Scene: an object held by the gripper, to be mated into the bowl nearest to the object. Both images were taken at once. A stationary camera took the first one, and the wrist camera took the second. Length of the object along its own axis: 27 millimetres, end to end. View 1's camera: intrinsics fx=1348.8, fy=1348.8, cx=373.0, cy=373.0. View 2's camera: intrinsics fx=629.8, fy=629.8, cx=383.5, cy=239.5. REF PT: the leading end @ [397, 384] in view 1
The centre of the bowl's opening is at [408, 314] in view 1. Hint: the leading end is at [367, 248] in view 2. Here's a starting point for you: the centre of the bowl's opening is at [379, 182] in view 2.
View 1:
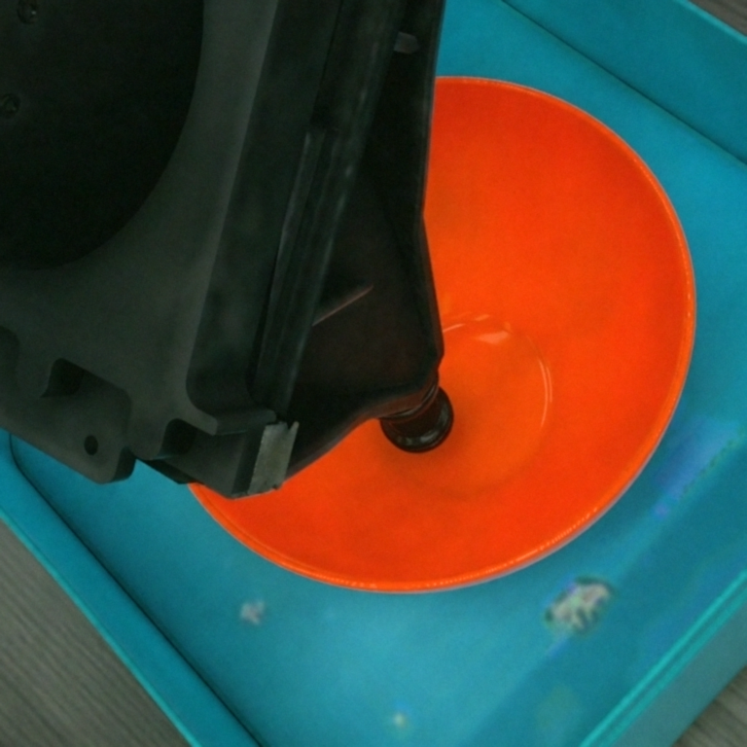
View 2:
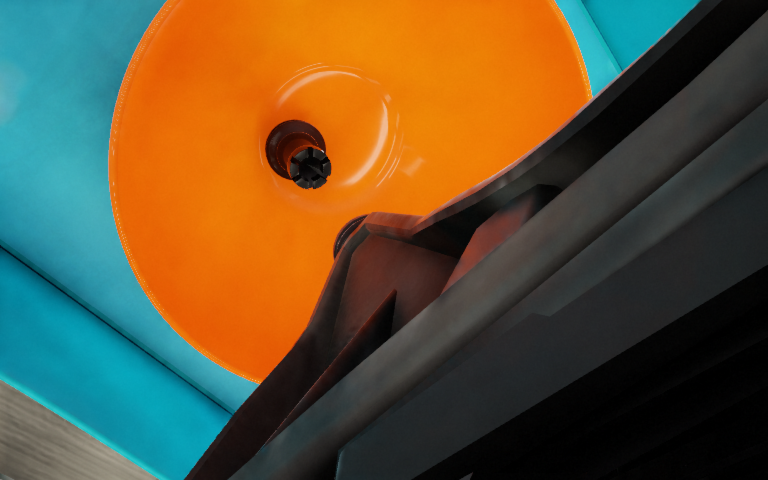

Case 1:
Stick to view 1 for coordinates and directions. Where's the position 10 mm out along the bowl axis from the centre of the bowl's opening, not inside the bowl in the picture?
[396, 294]

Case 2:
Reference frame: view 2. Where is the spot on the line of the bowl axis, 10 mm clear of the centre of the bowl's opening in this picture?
[392, 194]

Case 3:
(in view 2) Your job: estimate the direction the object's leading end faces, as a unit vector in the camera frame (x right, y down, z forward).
[-0.32, -0.27, 0.91]

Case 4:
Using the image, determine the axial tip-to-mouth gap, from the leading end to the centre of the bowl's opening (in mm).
1.0 mm

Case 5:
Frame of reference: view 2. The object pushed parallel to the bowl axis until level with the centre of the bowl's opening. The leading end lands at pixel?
[366, 247]

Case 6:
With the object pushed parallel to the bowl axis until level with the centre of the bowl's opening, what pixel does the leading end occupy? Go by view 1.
[399, 386]

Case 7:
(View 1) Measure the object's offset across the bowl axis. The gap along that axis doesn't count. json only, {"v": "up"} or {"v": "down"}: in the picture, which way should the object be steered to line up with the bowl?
{"v": "up"}

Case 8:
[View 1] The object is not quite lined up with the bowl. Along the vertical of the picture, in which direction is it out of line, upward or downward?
Downward

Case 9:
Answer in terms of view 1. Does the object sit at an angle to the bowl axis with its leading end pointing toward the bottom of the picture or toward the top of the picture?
Down

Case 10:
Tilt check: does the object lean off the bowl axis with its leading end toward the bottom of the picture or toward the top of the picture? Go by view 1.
Down

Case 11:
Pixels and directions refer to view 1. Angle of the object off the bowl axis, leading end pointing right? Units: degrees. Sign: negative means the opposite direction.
-1
